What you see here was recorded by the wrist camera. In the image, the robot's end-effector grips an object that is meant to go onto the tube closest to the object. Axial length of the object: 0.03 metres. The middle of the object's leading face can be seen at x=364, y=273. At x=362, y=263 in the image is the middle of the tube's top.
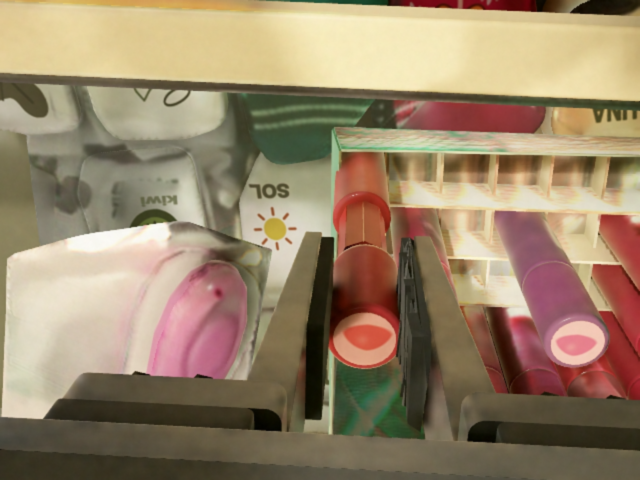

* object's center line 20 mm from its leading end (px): x=364, y=314
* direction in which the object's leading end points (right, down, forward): [0.06, -0.44, 0.90]
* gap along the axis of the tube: 1.2 mm
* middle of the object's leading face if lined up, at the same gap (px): x=362, y=265
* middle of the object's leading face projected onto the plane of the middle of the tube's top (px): x=364, y=271
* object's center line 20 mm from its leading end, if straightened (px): x=365, y=315
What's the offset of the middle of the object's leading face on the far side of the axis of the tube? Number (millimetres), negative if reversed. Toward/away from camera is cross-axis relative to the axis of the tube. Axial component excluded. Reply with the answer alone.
+2.2
